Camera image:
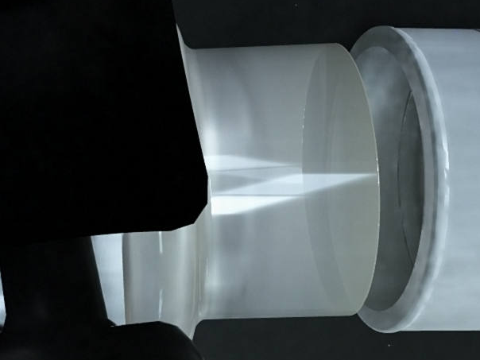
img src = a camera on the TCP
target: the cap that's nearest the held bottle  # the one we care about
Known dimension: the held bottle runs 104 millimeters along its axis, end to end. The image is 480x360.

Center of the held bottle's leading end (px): [335, 178]
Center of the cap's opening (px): [369, 177]
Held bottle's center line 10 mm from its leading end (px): [257, 180]
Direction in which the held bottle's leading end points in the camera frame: [1.00, -0.04, -0.05]
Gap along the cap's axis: 5.5 mm
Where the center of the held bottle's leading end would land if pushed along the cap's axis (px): [377, 178]
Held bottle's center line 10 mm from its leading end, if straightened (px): [257, 177]
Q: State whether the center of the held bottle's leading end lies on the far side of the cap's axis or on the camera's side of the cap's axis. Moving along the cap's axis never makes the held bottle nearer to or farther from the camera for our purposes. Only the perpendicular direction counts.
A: Camera's side
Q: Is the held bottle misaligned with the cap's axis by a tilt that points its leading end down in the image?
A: No
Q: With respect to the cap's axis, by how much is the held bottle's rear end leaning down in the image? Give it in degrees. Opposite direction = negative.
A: 2
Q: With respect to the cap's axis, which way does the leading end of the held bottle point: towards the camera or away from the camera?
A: Towards
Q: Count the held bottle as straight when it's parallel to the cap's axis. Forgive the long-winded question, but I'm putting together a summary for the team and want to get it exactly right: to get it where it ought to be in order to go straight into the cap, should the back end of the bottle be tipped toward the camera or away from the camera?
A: Toward
